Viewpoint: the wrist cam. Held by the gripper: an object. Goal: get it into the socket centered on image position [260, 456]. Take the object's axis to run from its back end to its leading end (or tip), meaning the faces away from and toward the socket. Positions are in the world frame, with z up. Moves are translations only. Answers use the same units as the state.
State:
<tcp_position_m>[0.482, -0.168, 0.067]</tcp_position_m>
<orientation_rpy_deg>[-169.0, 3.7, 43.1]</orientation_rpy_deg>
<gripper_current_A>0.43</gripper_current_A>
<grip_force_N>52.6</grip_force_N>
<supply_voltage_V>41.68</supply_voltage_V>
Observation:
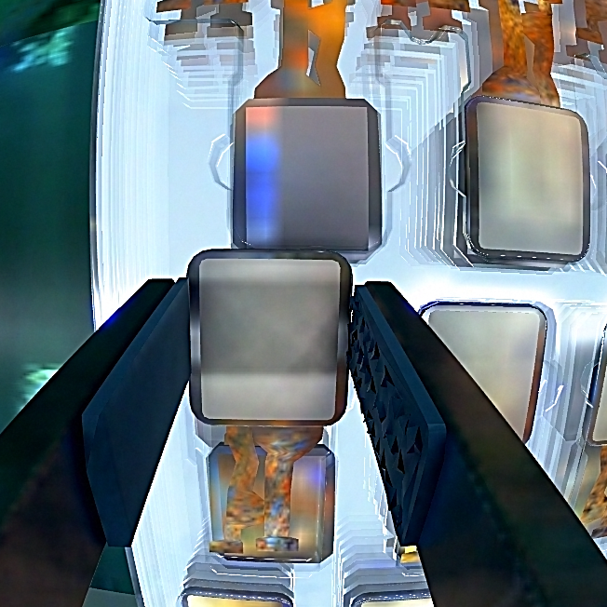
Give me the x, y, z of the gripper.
[0.482, -0.168, 0.067]

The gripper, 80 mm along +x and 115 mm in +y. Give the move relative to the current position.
[0.080, 0.115, 0.000]

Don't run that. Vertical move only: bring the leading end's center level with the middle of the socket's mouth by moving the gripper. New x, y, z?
[0.482, -0.168, 0.064]

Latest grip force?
52.6 N
